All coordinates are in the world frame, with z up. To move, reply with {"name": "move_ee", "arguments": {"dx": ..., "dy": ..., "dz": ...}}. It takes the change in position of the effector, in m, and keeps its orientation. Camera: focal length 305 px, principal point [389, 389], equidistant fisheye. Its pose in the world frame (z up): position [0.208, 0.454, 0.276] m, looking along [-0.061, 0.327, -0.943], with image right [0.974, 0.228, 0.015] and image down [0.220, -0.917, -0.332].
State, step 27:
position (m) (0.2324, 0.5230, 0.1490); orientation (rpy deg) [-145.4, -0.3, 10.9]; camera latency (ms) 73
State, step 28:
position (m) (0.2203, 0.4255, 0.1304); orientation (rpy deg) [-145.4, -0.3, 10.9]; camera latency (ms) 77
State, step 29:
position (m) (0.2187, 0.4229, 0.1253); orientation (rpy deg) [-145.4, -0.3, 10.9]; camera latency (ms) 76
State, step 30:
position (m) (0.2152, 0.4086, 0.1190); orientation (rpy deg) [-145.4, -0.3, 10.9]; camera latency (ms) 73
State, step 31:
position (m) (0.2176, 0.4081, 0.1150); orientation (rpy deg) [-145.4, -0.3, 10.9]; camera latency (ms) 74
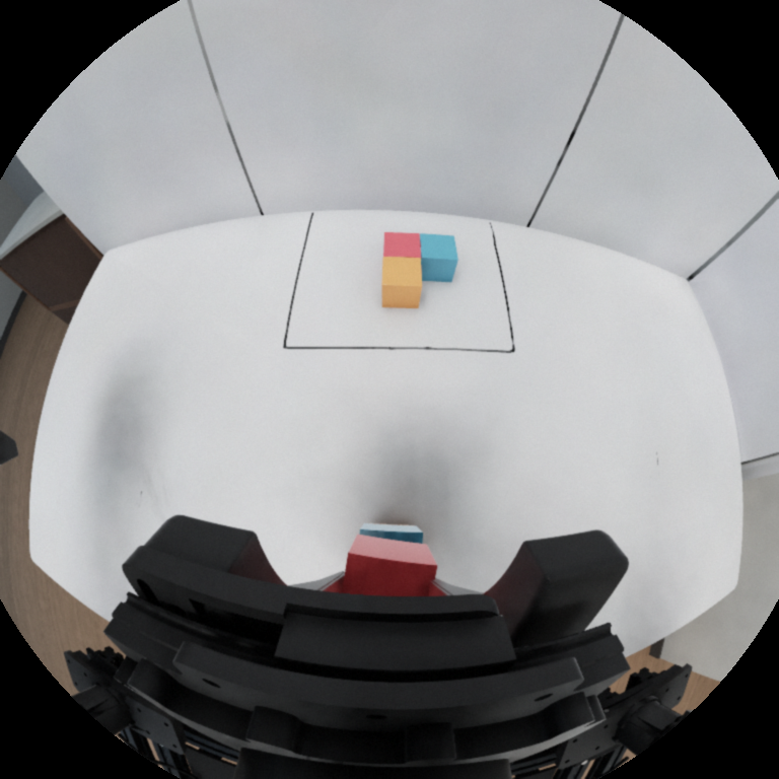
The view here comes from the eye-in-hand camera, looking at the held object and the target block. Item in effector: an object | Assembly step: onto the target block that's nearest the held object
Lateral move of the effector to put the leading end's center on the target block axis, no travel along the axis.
{"name": "move_ee", "arguments": {"dx": 0.0016, "dy": 0.0024, "dz": 0.0000}}
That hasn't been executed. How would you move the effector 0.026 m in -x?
{"name": "move_ee", "arguments": {"dx": -0.0260, "dy": 0.0000, "dz": 0.0000}}
